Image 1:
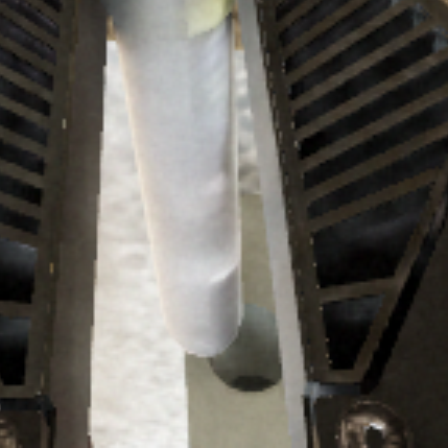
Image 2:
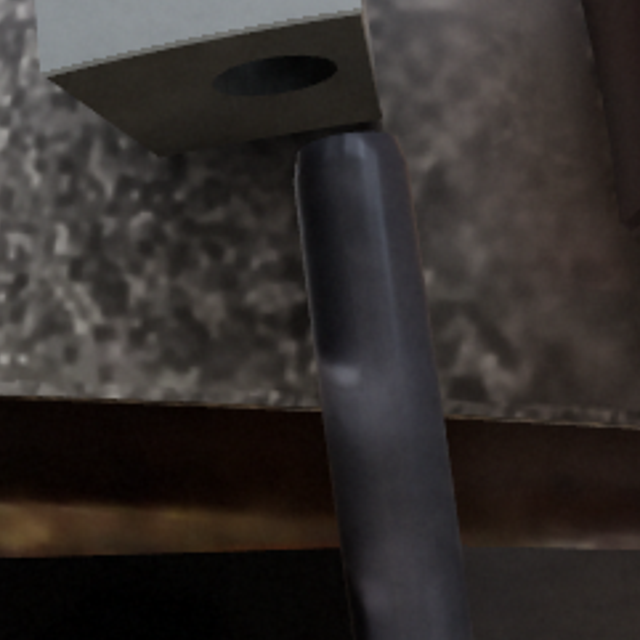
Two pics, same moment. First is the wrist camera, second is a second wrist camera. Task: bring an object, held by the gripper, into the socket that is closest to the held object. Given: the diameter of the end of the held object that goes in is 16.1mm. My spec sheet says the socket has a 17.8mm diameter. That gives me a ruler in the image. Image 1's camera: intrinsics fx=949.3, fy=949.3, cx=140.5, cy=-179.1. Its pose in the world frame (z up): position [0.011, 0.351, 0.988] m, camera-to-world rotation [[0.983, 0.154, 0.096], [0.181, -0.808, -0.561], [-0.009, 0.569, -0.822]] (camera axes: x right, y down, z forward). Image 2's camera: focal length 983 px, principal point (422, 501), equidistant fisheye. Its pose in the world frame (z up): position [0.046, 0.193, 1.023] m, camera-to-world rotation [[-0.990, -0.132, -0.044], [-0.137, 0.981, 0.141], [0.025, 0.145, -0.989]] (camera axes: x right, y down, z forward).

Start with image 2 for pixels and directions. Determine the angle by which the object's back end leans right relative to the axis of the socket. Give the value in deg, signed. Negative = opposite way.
-0.7
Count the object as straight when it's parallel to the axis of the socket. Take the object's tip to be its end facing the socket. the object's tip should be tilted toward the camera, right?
yes
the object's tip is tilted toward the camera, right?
no
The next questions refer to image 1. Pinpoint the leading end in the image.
(203, 319)
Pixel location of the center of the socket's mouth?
(248, 346)
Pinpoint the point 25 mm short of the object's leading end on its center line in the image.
(197, 258)
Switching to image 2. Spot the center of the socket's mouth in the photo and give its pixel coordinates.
(274, 76)
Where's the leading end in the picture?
(347, 146)
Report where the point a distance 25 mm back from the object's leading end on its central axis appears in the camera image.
(370, 322)
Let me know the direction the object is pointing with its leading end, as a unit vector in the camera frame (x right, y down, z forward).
[-0.13, -0.99, -0.08]
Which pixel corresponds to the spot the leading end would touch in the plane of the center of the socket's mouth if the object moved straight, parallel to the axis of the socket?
(336, 66)
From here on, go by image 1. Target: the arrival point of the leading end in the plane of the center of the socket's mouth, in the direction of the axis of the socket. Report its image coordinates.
(206, 349)
